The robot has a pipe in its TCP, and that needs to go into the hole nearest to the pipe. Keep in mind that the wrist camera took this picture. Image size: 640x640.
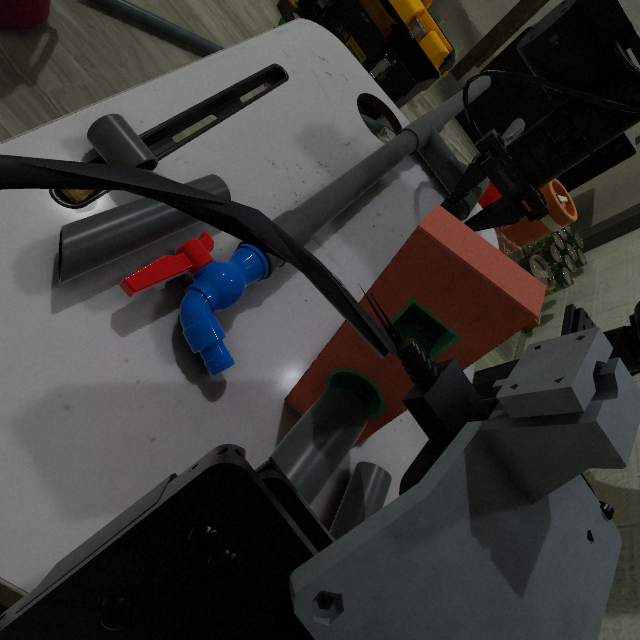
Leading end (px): x=344, y=409
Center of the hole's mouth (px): x=354, y=393
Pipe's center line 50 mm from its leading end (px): x=294, y=473
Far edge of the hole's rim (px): x=345, y=407
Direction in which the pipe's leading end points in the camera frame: [0.52, -0.46, 0.72]
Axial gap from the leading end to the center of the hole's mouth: 8.3 mm
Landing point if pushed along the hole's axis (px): x=351, y=399
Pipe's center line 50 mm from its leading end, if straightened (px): x=296, y=481

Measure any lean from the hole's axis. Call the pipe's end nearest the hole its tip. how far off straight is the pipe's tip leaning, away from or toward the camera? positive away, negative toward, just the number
+5.8°

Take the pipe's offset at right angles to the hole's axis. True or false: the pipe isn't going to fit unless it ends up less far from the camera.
True

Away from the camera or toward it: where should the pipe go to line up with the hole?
Toward it
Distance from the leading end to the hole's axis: 5.9 mm
